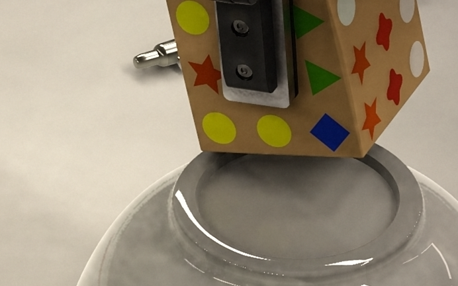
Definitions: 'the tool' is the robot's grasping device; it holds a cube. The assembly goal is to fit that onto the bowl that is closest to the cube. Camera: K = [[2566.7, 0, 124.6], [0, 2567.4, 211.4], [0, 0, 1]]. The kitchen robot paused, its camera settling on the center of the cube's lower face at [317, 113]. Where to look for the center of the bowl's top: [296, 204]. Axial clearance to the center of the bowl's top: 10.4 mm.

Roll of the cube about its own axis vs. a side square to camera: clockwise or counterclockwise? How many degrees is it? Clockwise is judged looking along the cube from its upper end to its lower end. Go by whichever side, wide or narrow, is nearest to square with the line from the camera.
Clockwise, 30°

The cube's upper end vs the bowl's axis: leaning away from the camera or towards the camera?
Away

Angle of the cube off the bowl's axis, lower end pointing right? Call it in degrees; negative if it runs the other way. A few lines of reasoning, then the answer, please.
Lower end at [317, 113]
30 mm back along its center line: [297, 24]
If it were straight, that would be at [319, 29]
The difference has a component of 22.5 px left
At about 3.39 px/mm, that's 22.5 / 3.39 = 6.6 mm
Its upper end leans asin(6.6 / 30) = 13° that way, so its lower end points right
So: 13

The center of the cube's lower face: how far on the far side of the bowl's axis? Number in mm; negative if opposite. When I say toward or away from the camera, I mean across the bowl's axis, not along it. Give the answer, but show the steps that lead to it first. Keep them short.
Lower end at [317, 113], bowl at [296, 204]
Gap along the axis ≈ 10.4 mm
Pushed straight on, it lands at [317, 141]
Its miss has a component of 63.4 px away from the camera
Scale that way ≈ 1.96 px/mm
Offset = 63.4 / 1.96 = 32.3 mm
So: 32.3
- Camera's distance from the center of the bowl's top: 75.7 cm
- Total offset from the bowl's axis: 32.8 mm
